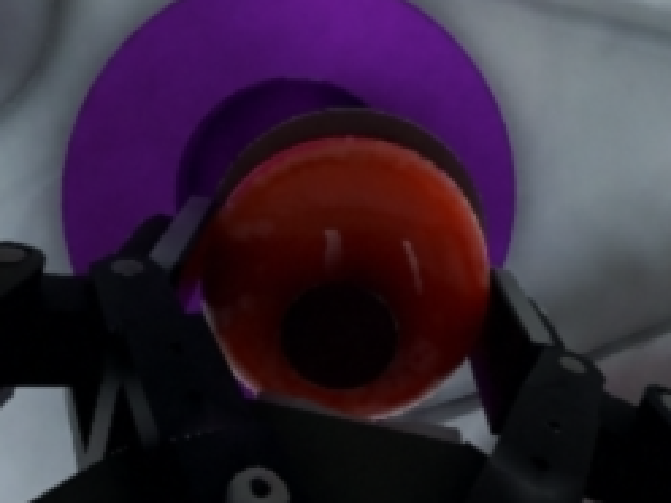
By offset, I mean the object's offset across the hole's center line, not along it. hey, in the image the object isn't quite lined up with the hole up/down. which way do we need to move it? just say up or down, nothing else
up

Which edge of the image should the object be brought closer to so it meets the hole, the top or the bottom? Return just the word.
top

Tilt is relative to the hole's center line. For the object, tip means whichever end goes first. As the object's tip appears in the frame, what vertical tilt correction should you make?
Tip tilted down

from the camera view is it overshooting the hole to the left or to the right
to the right

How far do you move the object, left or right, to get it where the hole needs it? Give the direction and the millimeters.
18.8 mm left
